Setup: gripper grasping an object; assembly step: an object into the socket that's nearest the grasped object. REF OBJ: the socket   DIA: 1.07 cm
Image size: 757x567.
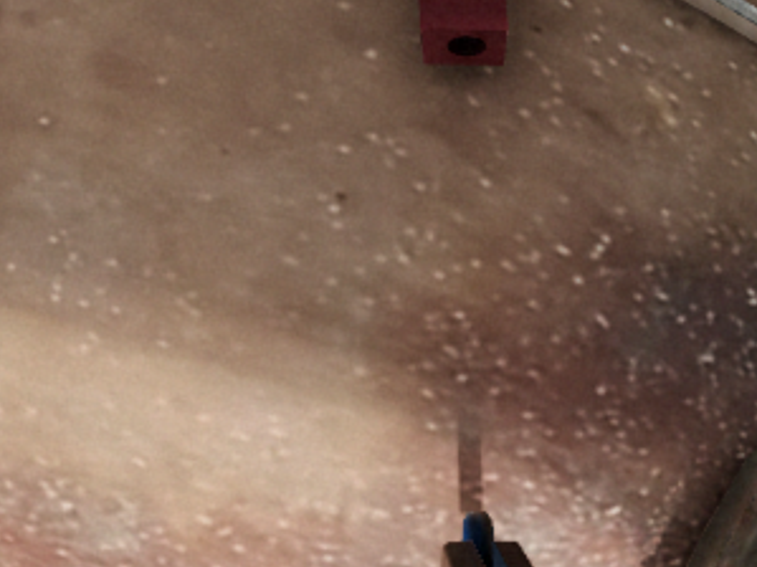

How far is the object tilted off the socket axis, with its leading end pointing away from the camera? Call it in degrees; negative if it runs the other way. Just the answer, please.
+16

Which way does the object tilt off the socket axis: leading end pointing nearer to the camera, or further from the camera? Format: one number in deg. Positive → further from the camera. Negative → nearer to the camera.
+16

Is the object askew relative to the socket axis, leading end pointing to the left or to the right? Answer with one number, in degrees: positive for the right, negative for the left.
-5

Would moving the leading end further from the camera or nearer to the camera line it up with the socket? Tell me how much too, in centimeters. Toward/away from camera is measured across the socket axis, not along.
0.01 cm further

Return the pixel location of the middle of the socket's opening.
(466, 46)

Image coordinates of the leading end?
(477, 512)

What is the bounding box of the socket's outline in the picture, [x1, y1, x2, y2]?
[446, 36, 486, 56]

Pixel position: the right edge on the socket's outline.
(486, 46)

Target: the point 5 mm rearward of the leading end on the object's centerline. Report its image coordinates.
(478, 532)

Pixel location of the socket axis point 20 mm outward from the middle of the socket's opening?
(469, 108)

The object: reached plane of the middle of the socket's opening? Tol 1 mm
No

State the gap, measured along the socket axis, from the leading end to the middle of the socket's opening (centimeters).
12.49

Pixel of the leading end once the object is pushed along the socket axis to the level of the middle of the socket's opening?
(474, 46)

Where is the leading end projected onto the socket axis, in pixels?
(468, 512)
